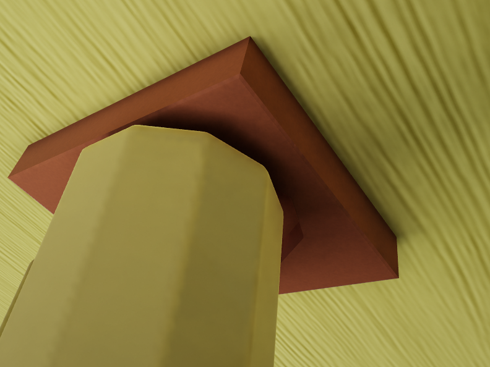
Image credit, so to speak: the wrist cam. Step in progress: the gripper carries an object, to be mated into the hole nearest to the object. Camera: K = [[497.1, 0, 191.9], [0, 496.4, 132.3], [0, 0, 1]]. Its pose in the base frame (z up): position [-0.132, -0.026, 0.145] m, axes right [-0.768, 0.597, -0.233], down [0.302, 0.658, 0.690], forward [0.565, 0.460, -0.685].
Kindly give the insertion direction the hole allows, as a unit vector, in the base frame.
[0.00, 0.00, -1.00]

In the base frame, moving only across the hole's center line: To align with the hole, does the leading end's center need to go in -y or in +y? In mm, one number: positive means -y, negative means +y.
-27.5

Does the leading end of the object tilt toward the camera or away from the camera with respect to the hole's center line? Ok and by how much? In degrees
toward, 1 degree

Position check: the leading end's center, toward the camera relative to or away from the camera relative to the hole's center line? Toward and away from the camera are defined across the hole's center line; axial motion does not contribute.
toward

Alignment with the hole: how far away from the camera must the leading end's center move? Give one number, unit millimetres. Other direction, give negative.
24.7

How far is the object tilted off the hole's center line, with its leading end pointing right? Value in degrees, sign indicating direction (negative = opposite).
-4

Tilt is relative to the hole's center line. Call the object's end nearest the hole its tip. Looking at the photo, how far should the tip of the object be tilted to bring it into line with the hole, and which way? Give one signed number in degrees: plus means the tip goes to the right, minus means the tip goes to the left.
4°
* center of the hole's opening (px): [207, 220]
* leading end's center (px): [177, 193]
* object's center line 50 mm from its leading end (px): [147, 318]
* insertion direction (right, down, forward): [0.23, -0.69, 0.69]
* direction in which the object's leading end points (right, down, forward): [0.18, -0.72, 0.67]
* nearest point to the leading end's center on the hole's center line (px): [202, 236]
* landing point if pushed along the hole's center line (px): [183, 176]
